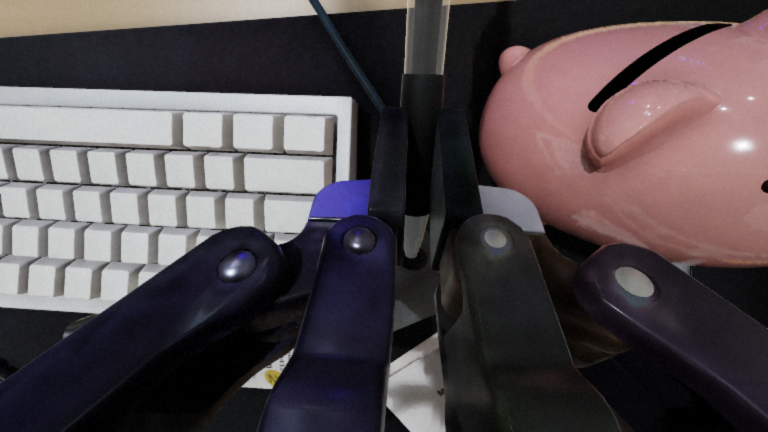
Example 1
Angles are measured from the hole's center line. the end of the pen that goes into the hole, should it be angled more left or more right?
left
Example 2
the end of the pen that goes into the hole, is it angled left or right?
right
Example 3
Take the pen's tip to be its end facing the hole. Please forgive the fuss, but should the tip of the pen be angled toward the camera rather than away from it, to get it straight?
No
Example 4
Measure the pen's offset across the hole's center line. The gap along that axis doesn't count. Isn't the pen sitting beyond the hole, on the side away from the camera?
No
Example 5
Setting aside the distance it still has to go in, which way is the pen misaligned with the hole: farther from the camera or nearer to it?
Nearer
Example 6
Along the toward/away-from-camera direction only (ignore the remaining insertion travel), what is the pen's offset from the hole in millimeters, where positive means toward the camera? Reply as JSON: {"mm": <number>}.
{"mm": 3.5}
